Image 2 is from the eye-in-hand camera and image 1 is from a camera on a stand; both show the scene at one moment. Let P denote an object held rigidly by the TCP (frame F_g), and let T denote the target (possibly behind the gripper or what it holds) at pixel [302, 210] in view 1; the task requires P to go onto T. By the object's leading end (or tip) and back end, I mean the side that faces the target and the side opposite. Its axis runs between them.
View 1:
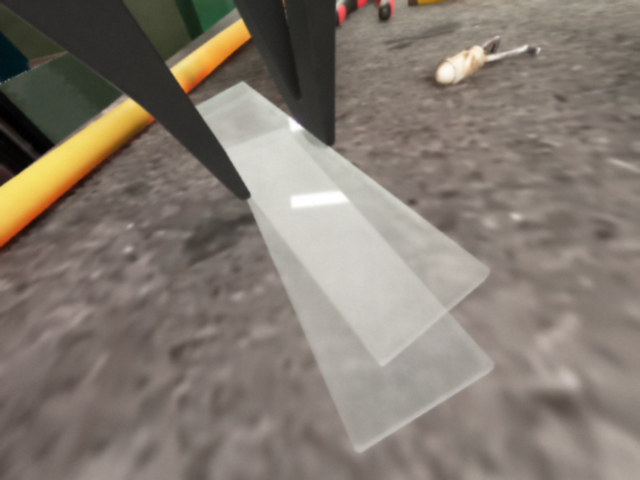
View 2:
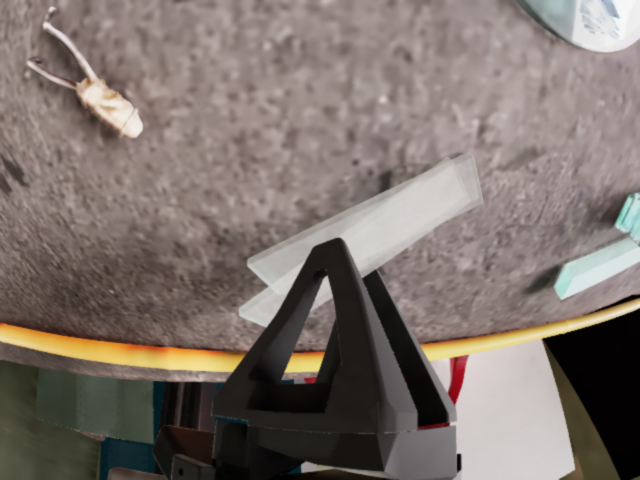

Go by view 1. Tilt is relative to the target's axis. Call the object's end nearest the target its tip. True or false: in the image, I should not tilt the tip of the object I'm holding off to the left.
False
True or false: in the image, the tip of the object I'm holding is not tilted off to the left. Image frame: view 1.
True
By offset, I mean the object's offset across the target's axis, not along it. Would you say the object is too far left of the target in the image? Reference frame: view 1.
Yes
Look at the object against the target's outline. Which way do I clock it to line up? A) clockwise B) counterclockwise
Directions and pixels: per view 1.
A
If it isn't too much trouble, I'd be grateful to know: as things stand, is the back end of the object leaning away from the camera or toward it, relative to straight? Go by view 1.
Toward
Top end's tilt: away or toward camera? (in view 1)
toward
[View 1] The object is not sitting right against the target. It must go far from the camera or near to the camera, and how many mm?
Near to the camera, by 10.2 mm.
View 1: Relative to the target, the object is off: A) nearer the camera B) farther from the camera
B
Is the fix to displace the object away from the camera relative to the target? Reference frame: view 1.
No
